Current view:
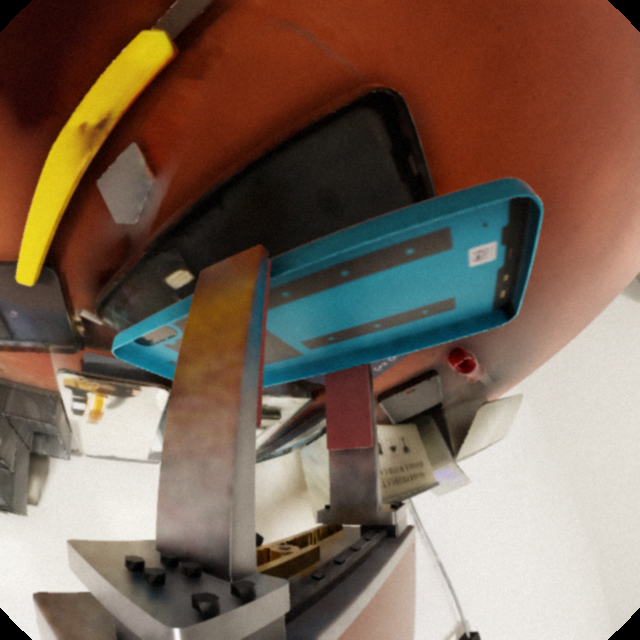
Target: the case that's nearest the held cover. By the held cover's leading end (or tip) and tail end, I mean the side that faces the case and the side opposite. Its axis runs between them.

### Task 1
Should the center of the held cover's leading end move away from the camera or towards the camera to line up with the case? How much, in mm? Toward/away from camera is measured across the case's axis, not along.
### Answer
Towards, 6 mm
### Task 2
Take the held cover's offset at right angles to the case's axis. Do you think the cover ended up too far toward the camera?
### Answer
No
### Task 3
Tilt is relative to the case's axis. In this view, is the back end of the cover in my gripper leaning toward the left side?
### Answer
Yes
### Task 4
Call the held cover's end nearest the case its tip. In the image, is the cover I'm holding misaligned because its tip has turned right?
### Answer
Yes
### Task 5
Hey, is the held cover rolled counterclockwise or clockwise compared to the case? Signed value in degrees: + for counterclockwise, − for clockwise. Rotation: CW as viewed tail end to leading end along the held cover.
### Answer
-1
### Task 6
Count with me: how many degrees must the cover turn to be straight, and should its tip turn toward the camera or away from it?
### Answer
9 degrees, away from the camera.
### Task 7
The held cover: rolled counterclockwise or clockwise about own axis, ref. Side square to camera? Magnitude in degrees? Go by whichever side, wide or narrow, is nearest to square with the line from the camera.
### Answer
Counterclockwise, 27 degrees
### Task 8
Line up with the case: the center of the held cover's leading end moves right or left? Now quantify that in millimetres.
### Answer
Left, 11 mm
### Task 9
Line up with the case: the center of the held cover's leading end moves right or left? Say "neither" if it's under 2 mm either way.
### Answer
Left
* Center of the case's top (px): (261, 261)
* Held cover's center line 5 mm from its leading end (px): (307, 332)
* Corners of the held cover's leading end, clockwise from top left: (109, 335), (528, 167), (508, 304), (218, 382)
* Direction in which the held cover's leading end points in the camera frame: [-0.08, -0.87, 0.49]
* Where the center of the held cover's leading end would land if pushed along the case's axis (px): (288, 265)
